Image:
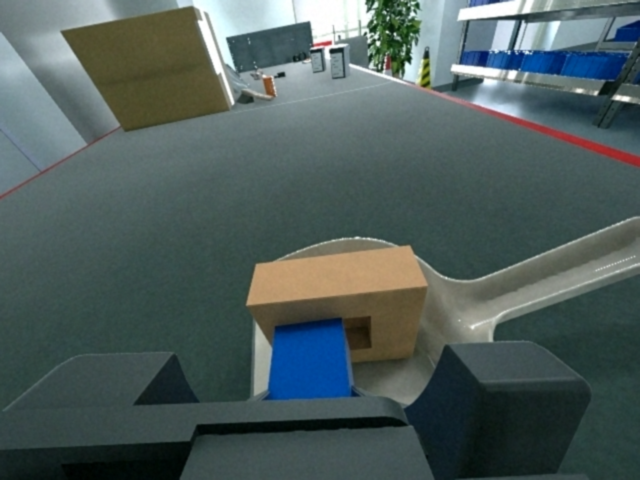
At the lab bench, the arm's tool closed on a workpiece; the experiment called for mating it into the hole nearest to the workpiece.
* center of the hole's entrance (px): (339, 336)
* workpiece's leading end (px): (314, 338)
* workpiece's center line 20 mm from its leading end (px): (315, 367)
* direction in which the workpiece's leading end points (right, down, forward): [-0.03, -0.65, 0.76]
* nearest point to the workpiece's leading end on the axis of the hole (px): (339, 337)
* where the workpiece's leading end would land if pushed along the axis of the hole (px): (314, 337)
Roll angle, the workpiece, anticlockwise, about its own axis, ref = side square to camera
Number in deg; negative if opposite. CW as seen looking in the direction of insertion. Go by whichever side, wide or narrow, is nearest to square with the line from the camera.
11
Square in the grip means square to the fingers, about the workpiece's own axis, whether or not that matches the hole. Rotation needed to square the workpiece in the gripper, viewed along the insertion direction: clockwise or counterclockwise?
Clockwise
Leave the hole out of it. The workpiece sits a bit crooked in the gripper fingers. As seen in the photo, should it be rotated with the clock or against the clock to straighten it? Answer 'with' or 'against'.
with
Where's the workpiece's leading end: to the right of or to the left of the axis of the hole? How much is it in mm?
17.3 mm left
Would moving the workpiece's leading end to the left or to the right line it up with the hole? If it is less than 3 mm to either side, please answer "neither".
right
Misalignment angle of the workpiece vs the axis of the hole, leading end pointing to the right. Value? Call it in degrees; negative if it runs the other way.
-1
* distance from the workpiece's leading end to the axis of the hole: 17.3 mm
